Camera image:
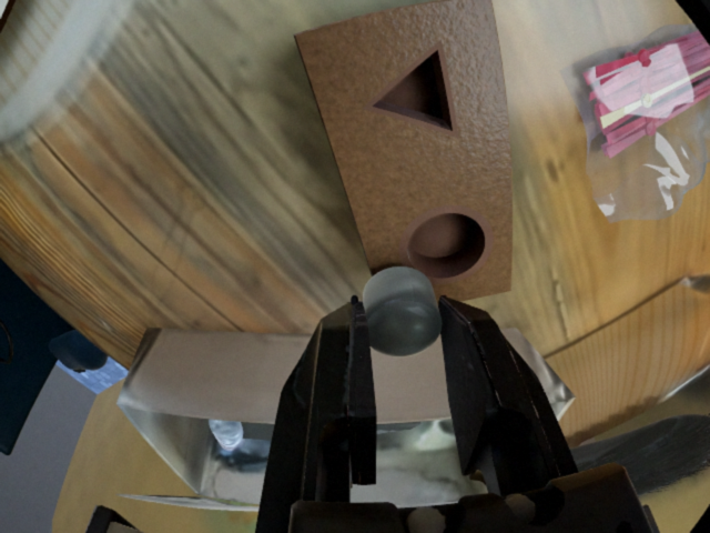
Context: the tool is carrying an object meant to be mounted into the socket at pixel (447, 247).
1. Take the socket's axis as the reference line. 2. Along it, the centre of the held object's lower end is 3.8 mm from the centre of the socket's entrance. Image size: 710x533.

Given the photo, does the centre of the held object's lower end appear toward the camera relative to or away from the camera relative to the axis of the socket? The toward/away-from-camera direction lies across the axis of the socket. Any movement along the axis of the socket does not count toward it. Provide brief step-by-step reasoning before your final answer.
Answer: Leading end at (398, 295), socket at (447, 247)
Gap along the axis ≈ 3.8 mm
Pushed straight in, it lands at (397, 287)
Its miss has a component of 28.2 px away from the camera
Scale that way ≈ 2.51 px/mm
Offset = 28.2 / 2.51 = 11.2 mm
So: Away
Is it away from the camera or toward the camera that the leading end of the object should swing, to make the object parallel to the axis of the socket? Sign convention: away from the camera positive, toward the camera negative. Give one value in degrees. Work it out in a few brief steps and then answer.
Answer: Leading end at (398, 295)
10 mm back along its center line: (401, 316)
If it were straight, that would be at (400, 319)
The difference has a component of 2.8 px toward the camera
At about 2.36 px/mm, that's 2.8 / 2.36 = 1.2 mm
Its tail end leans asin(1.2 / 10) = 7° that way, so its leading end points away from the camera
So: -7
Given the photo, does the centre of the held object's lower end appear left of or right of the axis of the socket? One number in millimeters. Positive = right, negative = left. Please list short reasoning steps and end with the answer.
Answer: Leading end at (398, 295), socket at (447, 247)
Gap along the axis ≈ 3.8 mm
Pushed straight in, it lands at (397, 287)
Its miss has a component of 57.0 px left
Scale that way ≈ 3.28 px/mm
Offset = 57.0 / 3.28 = 17.4 mm
So: -17.4
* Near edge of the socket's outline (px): (441, 214)
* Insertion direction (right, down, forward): [0.01, -0.63, 0.78]
